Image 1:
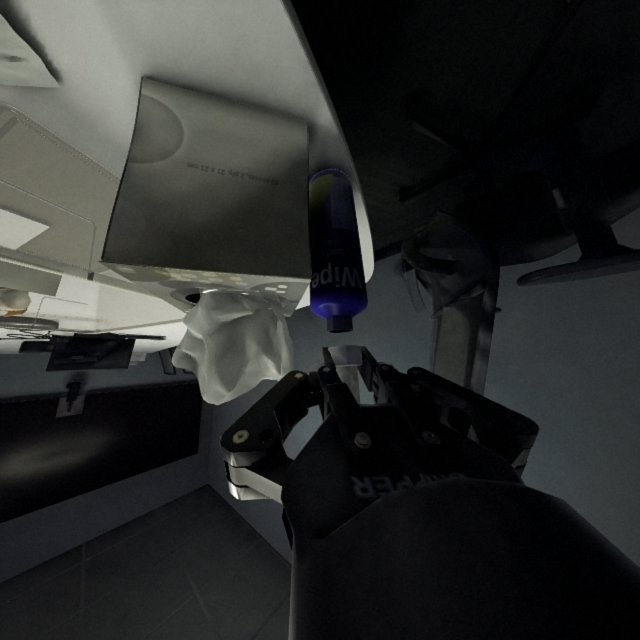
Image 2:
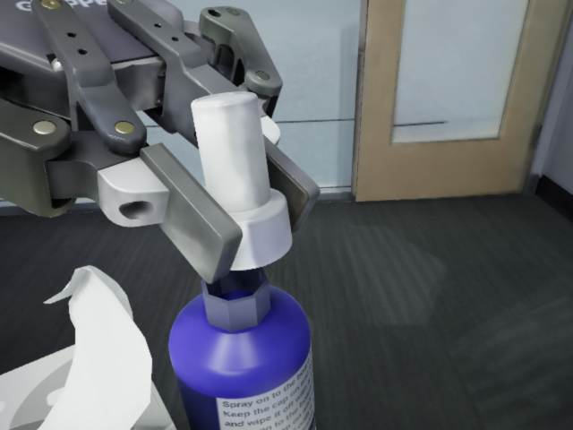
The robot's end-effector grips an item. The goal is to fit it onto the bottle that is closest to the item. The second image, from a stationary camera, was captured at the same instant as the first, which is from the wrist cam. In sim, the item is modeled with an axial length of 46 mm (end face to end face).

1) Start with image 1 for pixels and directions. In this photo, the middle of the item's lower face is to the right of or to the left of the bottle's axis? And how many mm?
right, 2.7 mm
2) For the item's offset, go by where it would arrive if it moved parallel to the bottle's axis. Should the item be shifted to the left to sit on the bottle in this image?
Yes
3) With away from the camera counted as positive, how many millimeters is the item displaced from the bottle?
4.8 mm
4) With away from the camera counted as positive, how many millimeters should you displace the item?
-4.8 mm
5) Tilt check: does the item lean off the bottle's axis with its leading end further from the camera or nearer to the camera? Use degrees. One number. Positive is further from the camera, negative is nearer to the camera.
5
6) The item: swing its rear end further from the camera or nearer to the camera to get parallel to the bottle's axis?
further
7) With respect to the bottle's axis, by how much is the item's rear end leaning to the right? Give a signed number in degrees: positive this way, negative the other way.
1
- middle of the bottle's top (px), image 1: (340, 331)
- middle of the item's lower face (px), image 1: (344, 347)
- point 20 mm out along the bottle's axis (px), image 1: (341, 354)
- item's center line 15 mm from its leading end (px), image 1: (345, 365)
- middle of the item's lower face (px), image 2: (247, 245)
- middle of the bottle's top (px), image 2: (234, 280)
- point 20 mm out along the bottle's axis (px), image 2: (228, 229)
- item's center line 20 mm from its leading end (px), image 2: (238, 187)
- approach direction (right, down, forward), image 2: [0.03, 0.88, 0.48]
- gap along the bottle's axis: 14.1 mm
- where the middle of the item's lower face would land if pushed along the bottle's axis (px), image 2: (250, 281)
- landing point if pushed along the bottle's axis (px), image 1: (343, 331)
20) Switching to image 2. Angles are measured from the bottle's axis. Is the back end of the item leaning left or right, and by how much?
Left, 3°
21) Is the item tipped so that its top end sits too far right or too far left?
left
